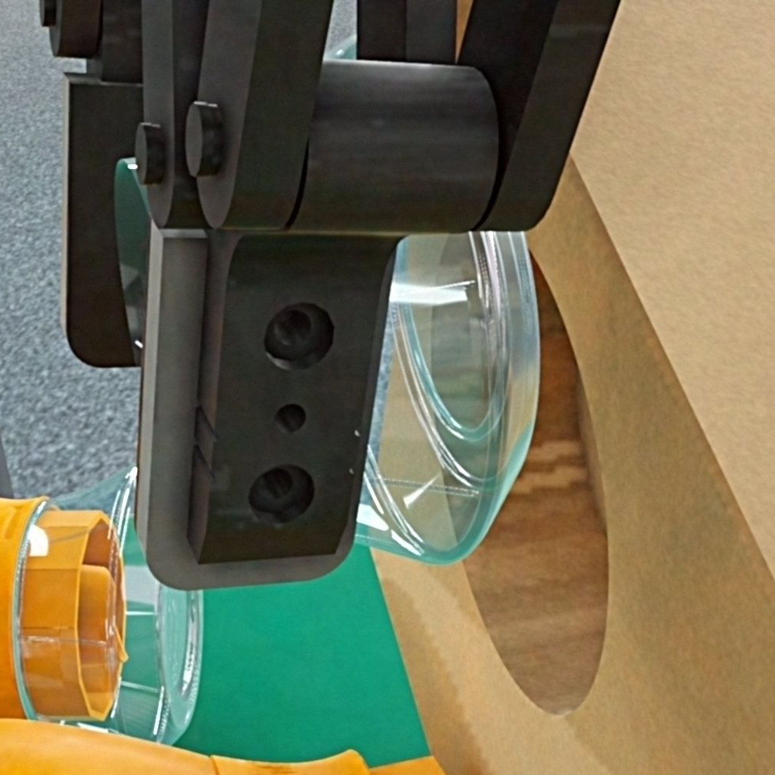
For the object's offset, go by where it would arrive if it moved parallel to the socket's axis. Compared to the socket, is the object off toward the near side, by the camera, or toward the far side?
Toward the near side, 4 mm.
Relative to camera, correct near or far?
Far
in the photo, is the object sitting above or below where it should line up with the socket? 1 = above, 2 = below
1
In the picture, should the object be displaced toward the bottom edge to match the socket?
Yes
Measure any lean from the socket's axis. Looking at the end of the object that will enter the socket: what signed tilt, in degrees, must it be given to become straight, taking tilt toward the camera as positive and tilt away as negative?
4°
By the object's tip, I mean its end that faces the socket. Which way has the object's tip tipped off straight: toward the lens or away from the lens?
Away from the lens, by 4°.
